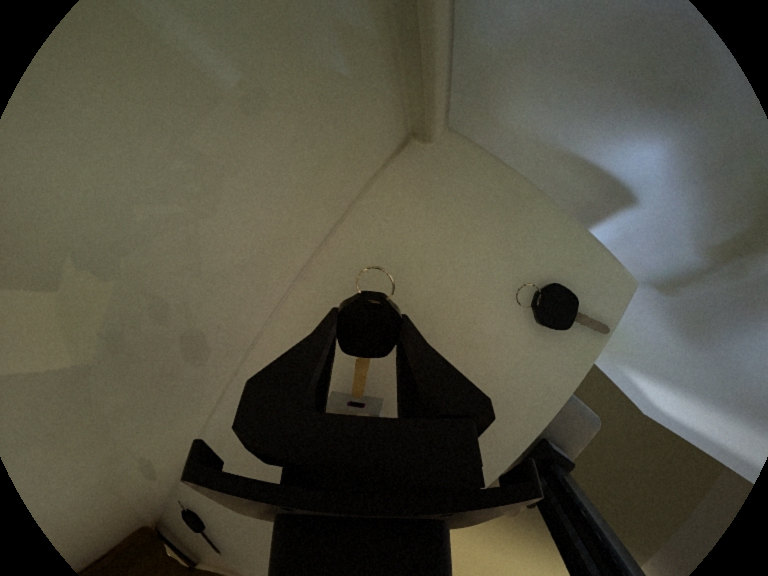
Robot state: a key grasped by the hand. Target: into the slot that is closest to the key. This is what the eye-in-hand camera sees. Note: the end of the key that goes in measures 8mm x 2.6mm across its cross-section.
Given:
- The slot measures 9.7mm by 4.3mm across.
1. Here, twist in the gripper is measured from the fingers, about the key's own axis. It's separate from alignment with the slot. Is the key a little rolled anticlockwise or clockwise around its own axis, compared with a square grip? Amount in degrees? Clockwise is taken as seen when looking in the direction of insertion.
Can't tell exactly from this view: probably between 3° clockwise and 29° anticlockwise. I'd look again from closer, or from another side.

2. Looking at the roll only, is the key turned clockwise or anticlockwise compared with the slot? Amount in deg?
Unclear from this view: somewhere between 4° anticlockwise and 36° anticlockwise. A closer look or another angle would help.

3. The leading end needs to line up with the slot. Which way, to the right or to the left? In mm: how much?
0.5 mm left

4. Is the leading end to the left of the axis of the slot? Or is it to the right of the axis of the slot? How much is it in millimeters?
0.5 mm right

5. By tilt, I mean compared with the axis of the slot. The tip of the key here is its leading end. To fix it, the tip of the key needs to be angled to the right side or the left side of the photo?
It needs to be angled to the right side.

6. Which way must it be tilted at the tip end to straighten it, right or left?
right

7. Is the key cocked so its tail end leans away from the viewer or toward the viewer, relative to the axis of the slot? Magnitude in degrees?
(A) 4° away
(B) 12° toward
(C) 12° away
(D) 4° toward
B

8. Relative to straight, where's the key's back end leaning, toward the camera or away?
It's leaning toward the camera.

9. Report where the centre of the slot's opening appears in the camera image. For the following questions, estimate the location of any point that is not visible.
(356, 404)

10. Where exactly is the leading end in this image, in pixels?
(356, 397)

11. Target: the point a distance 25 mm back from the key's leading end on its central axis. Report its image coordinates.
(361, 370)

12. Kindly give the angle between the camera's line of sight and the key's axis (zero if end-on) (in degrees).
40

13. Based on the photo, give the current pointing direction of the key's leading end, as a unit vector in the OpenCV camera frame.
[-0.16, 0.87, 0.46]

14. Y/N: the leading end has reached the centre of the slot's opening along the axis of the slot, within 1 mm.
no

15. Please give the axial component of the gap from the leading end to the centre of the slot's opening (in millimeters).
7.8

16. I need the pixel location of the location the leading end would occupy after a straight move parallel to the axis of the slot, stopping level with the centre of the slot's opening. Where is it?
(357, 406)
